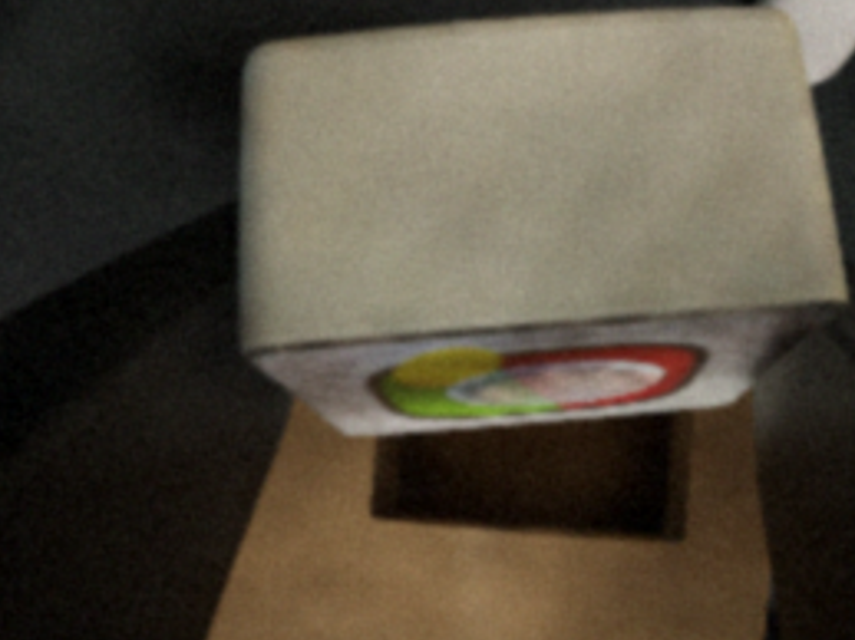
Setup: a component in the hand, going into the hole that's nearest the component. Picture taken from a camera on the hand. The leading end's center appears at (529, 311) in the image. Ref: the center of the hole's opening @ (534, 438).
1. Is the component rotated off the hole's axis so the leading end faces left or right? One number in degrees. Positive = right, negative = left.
0
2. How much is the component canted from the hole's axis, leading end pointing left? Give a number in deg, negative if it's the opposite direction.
0
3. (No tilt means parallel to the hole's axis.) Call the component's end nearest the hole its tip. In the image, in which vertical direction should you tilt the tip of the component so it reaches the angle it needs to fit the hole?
Up
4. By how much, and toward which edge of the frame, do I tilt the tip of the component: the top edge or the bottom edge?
5° toward the top edge
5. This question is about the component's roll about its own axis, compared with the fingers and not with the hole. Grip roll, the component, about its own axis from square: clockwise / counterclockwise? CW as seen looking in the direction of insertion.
counterclockwise
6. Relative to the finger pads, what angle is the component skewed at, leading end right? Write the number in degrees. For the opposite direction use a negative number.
1
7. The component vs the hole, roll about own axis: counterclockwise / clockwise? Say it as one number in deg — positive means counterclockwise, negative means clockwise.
9
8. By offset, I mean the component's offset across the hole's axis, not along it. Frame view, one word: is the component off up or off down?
up
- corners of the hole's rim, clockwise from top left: (386, 331), (697, 356), (684, 544), (369, 518)
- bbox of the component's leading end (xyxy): [338, 193, 729, 438]
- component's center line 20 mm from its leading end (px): (527, 244)
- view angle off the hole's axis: 3°
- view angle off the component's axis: 15°
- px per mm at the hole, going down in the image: 8.2
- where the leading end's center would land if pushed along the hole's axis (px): (532, 351)
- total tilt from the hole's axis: 5°
